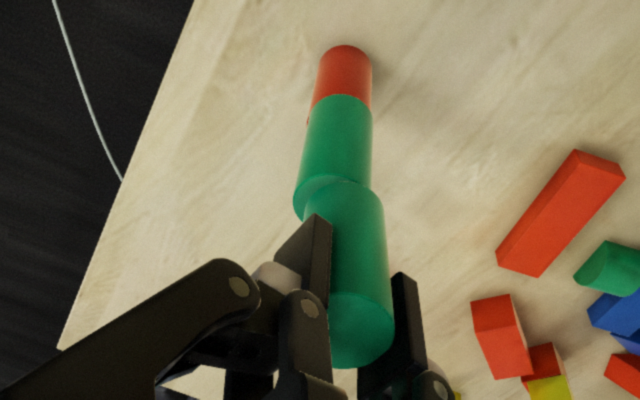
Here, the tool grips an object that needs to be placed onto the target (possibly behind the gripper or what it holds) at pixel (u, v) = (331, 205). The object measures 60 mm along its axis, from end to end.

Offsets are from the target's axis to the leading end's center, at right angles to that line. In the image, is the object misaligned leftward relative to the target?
No
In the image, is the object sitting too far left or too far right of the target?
Right
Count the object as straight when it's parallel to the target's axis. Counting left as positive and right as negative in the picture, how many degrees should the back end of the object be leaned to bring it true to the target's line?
2°
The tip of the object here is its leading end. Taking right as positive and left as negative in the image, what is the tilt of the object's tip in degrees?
-2°
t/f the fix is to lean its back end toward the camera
false
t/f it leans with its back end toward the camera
true
